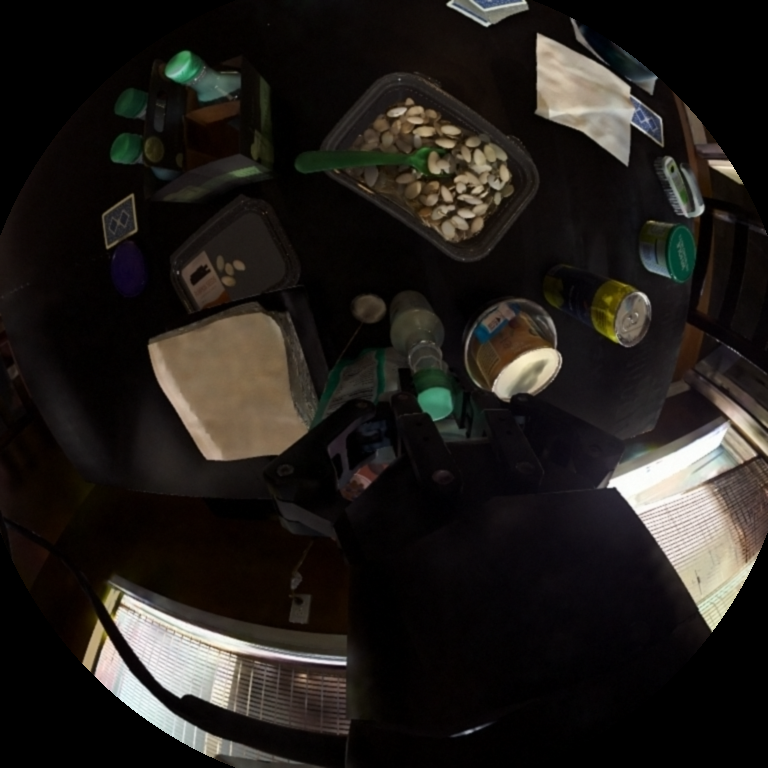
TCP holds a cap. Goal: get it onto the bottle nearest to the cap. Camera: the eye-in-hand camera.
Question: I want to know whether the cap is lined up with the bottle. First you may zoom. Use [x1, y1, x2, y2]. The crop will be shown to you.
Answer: [380, 330, 480, 430]
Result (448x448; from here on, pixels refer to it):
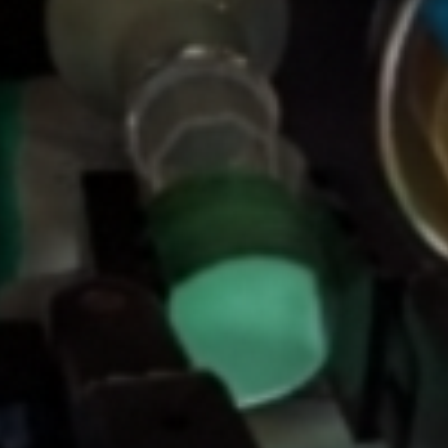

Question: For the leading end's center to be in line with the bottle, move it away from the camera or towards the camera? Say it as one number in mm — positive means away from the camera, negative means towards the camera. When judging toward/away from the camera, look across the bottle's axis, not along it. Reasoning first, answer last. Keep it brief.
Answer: Leading end at [218, 246], bottle at [215, 173]
Gap along the axis ≈ 25.5 mm
Pushed straight on, it lands at [195, 161]
Its miss has a component of 16.9 px towards the camera
Scale that way ≈ 5.88 px/mm
Offset = 16.9 / 5.88 = 2.9 mm
So: 2.9

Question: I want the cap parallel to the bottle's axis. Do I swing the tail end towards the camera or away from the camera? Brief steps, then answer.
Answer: If it were straight, the cap would be seen about 31° from end-on
It's seen about 36° from end-on
Its tail end leans 36 - 31 = 5° away from the camera, so its leading end points towards the camera
So: Towards

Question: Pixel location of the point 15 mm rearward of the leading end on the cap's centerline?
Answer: [237, 314]

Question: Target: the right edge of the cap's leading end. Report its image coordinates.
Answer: [308, 220]

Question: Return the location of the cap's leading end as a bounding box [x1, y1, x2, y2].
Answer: [126, 165, 309, 319]

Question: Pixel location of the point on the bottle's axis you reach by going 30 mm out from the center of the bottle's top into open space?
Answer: [245, 276]

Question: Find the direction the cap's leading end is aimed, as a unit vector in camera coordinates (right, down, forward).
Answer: [-0.03, -0.56, 0.83]
